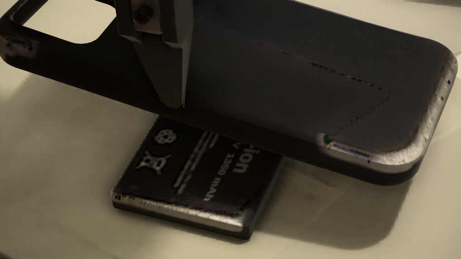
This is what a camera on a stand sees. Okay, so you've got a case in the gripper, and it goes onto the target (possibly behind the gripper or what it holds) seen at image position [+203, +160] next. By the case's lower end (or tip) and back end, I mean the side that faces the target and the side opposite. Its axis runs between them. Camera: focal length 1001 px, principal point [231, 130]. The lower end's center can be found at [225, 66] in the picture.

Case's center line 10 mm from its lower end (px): [228, 44]
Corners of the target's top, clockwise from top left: [165, 101], [296, 128], [248, 227], [106, 193]
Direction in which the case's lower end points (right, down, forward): [-0.09, 0.74, 0.67]
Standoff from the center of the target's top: 22.9 mm
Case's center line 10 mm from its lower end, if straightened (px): [223, 44]
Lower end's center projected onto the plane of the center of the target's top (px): [230, 113]
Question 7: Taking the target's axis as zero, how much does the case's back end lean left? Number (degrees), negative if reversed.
-9
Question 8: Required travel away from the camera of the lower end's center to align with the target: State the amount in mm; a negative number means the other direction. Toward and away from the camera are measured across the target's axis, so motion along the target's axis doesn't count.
-24.3
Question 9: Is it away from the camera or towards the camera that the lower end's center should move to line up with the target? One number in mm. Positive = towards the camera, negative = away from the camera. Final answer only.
+24.3
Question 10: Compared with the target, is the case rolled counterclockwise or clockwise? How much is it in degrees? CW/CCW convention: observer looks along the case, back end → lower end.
0°
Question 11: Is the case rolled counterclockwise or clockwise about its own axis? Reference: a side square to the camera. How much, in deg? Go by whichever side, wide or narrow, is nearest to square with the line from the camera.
Clockwise, 17°
